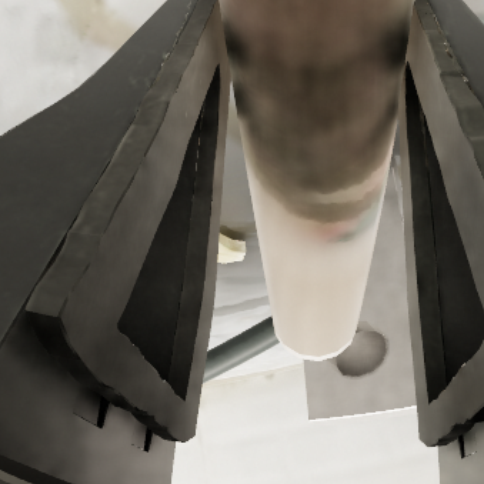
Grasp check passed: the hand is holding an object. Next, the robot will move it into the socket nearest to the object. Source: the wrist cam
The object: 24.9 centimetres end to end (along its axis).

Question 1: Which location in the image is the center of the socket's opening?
[355, 348]
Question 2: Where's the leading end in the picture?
[315, 324]
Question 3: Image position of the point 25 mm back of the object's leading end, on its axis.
[313, 303]
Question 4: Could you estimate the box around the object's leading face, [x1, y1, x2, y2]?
[275, 289, 356, 361]
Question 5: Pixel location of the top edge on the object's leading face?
[315, 289]
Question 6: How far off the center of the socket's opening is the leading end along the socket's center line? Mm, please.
82.5 mm
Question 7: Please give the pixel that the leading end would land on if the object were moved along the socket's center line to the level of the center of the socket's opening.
[363, 362]
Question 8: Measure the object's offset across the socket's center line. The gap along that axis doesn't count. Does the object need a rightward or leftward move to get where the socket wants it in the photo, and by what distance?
Leftward, 3.3 mm
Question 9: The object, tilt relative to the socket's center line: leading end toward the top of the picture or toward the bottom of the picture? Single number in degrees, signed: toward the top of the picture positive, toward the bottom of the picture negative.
-2
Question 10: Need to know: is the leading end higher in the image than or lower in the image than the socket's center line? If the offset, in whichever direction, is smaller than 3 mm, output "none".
lower
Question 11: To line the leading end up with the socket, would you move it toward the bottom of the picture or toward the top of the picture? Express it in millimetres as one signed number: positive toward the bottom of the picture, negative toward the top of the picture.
-7.1
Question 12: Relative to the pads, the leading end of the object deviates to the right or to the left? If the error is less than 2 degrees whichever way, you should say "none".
none
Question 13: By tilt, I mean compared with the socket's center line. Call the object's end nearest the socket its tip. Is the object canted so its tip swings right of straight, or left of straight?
Left
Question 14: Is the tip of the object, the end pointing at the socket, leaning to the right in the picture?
No
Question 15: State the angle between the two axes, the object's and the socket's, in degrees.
13 degrees
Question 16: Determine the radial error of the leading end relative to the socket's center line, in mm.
7.8 mm
